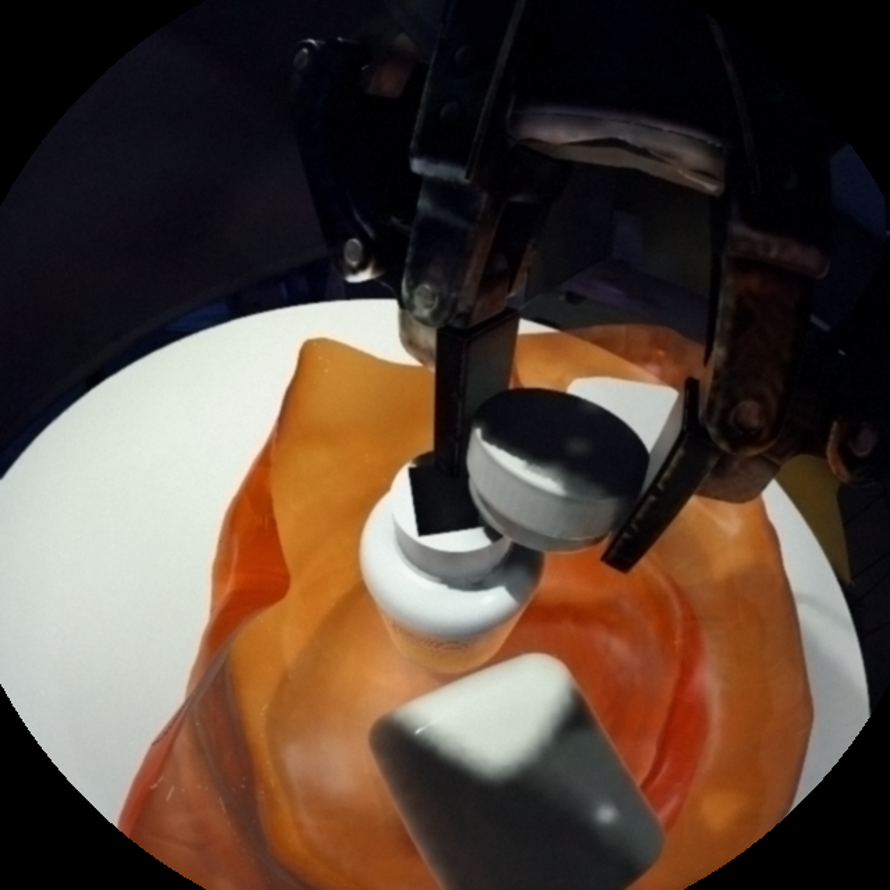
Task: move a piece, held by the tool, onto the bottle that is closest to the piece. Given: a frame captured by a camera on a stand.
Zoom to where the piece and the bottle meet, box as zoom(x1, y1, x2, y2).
zoom(220, 240, 750, 770)
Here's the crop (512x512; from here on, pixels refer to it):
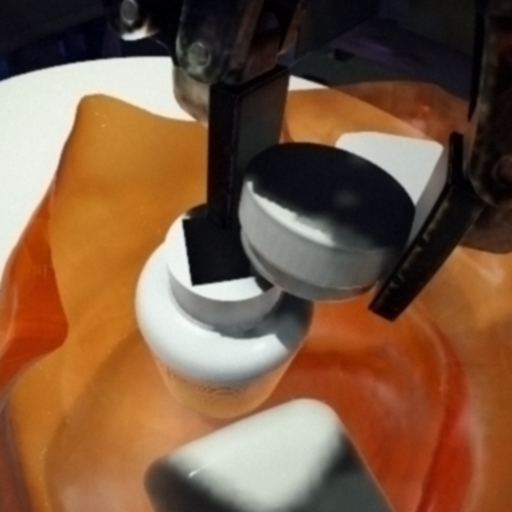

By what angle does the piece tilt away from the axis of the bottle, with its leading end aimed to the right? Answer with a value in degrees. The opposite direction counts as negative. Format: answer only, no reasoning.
-3.3

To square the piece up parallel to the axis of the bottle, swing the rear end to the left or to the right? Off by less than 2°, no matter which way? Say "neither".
left

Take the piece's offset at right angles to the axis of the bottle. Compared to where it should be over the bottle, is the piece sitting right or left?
right

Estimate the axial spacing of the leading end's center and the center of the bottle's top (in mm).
4.0 mm

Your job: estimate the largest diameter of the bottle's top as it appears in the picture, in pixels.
126 px

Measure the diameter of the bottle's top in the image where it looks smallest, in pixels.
100 px

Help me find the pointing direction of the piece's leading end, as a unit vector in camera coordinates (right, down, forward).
[-0.10, 0.80, 0.59]

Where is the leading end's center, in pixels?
[314, 241]

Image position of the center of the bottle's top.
[228, 244]

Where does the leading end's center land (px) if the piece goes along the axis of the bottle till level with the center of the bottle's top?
[310, 252]

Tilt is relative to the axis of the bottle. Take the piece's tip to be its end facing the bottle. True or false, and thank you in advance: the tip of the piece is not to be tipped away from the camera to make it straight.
False
